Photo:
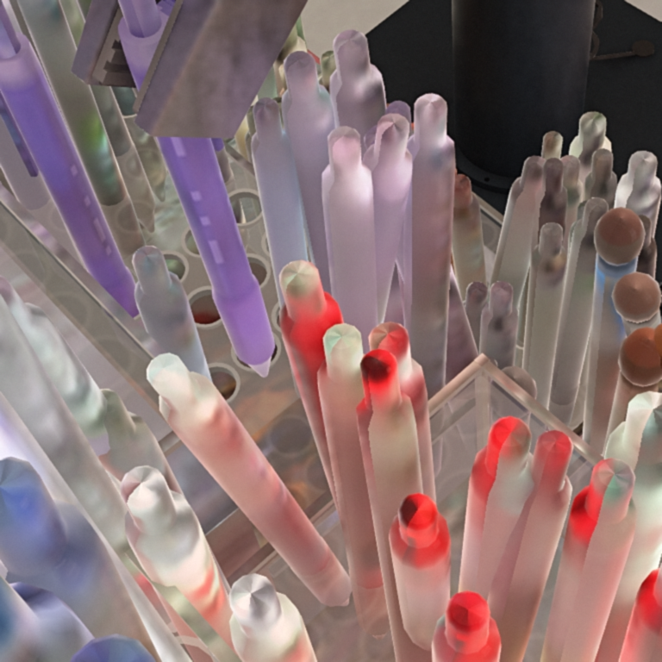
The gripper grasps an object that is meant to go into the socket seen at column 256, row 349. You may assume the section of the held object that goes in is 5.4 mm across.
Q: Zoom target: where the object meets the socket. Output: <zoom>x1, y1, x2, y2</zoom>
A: <zoom>180, 280, 340, 440</zoom>
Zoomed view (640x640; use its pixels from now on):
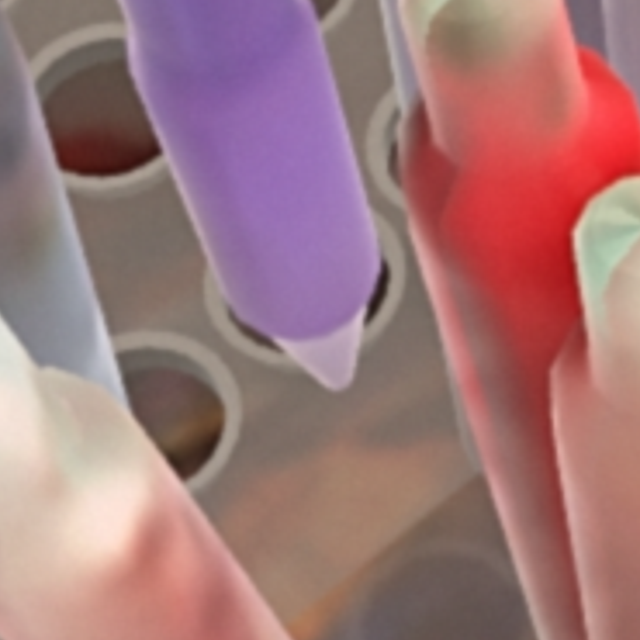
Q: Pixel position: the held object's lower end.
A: [340, 383]
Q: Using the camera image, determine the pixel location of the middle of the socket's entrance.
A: [304, 277]
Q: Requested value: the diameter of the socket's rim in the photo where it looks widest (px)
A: 172
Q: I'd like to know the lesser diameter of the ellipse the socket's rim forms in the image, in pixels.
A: 144
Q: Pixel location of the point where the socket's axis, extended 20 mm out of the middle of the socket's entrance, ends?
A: [258, 116]
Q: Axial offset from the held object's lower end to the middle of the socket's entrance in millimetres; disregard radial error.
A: 1.4 mm
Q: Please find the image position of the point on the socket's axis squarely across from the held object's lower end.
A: [301, 266]
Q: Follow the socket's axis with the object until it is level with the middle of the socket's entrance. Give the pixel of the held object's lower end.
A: [343, 394]
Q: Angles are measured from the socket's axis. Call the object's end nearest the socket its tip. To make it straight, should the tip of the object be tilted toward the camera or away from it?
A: The tip should be tilted 2° toward the camera.
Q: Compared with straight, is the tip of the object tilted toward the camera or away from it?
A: The tip is tilted 2° away from the camera.
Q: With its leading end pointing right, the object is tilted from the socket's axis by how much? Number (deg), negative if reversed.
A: 2
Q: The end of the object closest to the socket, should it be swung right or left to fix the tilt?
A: It should be swung left.
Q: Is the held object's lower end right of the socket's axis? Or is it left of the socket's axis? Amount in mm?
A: 0.3 mm right
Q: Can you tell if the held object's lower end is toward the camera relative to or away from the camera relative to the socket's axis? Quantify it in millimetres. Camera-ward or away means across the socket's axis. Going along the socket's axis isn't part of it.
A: 9.7 mm toward
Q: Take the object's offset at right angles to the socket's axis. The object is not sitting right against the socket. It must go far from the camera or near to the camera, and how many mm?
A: Far from the camera, by 9.7 mm.
